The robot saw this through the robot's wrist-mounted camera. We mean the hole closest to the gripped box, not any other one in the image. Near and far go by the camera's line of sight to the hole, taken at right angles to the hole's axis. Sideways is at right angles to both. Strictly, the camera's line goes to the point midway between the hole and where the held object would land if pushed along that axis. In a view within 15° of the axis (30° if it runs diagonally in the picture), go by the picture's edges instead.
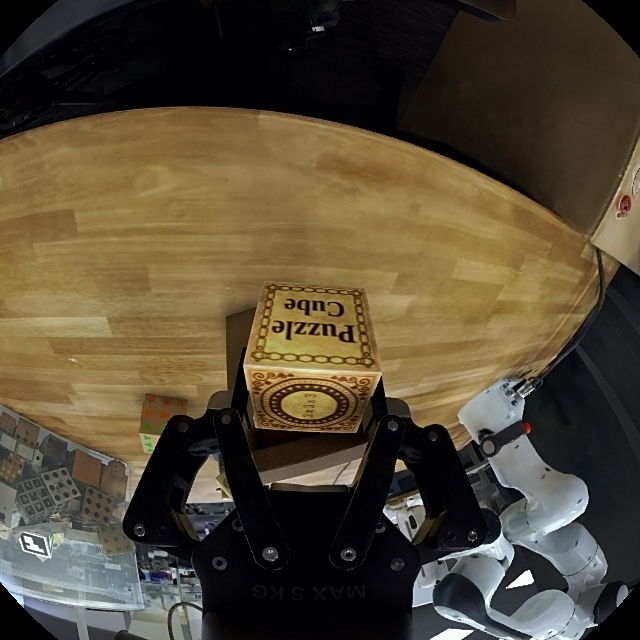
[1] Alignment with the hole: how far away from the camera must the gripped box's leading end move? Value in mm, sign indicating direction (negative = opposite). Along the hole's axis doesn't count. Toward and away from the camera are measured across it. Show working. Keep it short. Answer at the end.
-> Leading end at (307, 388), hole at (285, 398)
Gap along the axis ≈ 11.2 mm
Pushed straight in, it lands at (310, 397)
Its miss has a component of 9.6 px toward the camera
Scale that way ≈ 1.28 px/mm
Offset = 9.6 / 1.28 = 7.5 mm
=> 7.5

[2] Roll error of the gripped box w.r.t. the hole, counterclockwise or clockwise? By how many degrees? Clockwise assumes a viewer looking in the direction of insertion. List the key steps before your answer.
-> Across its leading end, its midline runs from (261, 385) to (352, 390)
Matched to the hole, that would run from (261, 394) to (350, 381)
So it's rolled about 14° clockwise
=> clockwise, 14°

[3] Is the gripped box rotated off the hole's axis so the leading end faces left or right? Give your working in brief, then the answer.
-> Leading end at (307, 388)
50 mm back along its center line: (313, 331)
If it were straight, that would be at (285, 336)
The difference has a component of 26.8 px right
At about 2.02 px/mm, that's 26.8 / 2.02 = 13.3 mm
Its tail end leans asin(13.3 / 50) = 15° that way, so its leading end points left
=> left

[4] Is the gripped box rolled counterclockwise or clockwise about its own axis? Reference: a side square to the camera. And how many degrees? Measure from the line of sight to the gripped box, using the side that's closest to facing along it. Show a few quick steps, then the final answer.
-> Across its leading end, its midline runs from (261, 385) to (352, 390)
Square to the camera, that would run from (261, 383) to (352, 392)
So it's rolled about 3° counterclockwise
=> counterclockwise, 3°
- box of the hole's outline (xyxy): [240, 350, 342, 452]
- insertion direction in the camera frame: [0.18, 0.69, 0.70]
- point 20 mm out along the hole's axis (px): (277, 383)
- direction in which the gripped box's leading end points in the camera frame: [-0.09, 0.74, 0.67]
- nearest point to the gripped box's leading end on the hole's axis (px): (281, 390)
